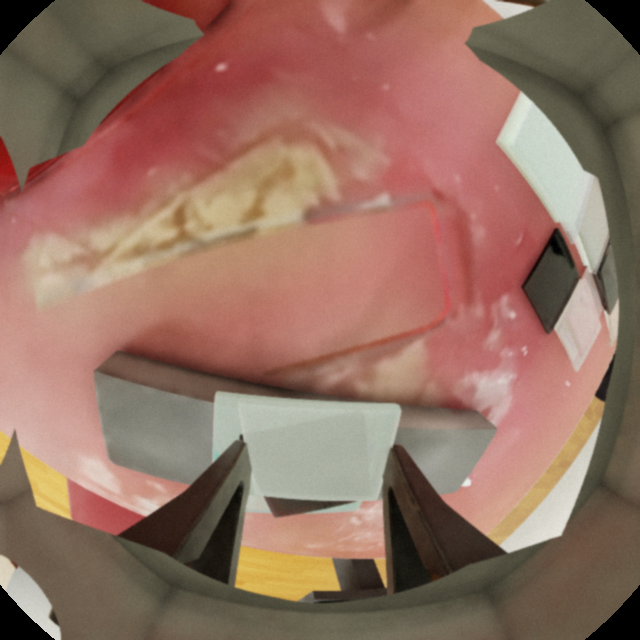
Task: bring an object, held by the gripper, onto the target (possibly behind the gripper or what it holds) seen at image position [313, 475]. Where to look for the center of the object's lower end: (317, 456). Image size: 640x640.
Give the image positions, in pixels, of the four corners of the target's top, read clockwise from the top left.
(237, 439), (365, 411), (371, 497), (273, 520)
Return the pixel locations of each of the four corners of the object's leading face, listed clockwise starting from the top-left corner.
(239, 397), (400, 404), (376, 495), (256, 489)
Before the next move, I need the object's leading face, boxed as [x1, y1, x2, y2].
[239, 397, 400, 495]
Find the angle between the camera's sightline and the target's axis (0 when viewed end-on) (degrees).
47.6°
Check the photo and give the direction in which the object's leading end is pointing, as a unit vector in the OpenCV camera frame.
[0.03, -0.36, 0.93]
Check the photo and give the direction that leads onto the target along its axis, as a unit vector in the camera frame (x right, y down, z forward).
[-0.18, -0.27, 0.95]
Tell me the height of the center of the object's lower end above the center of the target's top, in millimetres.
8.2 mm
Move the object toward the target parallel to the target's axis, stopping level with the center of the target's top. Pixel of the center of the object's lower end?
(313, 443)
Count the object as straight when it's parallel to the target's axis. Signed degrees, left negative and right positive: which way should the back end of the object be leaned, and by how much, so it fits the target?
+13.1°
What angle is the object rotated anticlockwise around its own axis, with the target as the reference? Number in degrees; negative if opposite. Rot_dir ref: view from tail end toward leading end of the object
-10.0
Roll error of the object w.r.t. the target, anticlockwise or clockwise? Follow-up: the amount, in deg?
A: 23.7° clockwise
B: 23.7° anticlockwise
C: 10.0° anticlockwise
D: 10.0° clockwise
D
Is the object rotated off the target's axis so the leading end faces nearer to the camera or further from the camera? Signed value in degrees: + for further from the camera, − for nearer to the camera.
-3.4
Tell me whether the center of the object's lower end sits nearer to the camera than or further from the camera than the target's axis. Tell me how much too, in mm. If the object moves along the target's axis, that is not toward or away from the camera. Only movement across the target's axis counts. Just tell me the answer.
Nearer, 18.9 mm
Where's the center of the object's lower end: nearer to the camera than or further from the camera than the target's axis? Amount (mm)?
Nearer, 18.9 mm
